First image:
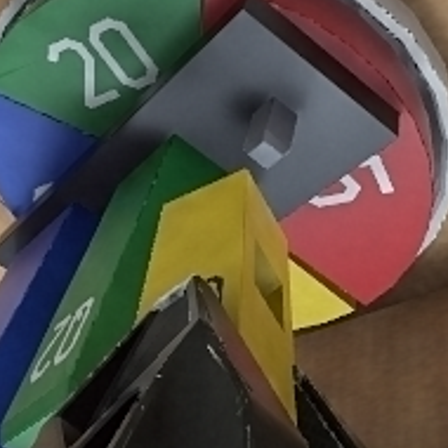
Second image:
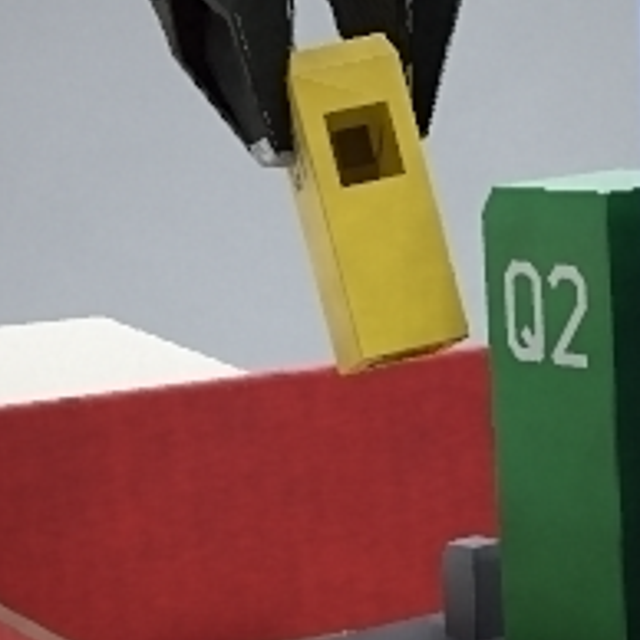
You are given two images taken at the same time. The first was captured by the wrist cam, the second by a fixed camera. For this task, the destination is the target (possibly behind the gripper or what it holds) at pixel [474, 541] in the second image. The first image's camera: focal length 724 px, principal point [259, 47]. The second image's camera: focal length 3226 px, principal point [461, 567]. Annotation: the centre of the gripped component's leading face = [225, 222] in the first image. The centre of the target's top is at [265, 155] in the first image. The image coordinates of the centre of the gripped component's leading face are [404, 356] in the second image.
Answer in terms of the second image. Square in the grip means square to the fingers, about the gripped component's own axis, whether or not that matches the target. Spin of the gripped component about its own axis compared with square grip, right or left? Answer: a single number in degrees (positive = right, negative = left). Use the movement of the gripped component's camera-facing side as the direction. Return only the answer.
-13

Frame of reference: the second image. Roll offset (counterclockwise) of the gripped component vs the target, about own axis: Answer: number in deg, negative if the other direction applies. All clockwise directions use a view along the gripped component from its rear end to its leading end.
-22

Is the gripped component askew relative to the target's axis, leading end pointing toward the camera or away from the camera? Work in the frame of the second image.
toward

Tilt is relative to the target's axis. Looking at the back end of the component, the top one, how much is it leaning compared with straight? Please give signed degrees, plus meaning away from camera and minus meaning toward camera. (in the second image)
+13°

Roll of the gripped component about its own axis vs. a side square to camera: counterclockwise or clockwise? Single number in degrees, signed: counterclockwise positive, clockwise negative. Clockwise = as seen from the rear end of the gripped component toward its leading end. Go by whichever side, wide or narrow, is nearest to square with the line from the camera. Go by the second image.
14

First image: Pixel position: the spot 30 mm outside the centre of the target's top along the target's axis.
[230, 289]

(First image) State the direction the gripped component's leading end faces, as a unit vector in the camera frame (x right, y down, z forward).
[0.00, -0.33, 0.94]

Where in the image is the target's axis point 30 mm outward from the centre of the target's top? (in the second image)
[461, 303]

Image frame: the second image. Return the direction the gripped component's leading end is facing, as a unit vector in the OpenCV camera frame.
[0.25, 0.97, -0.01]

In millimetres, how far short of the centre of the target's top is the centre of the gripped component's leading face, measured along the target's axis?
23.8 mm

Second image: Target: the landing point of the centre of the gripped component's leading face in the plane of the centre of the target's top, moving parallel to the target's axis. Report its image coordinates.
[415, 544]

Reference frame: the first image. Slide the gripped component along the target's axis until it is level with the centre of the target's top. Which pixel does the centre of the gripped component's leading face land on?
[254, 123]

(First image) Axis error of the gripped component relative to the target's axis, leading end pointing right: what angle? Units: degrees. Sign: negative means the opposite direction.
-7
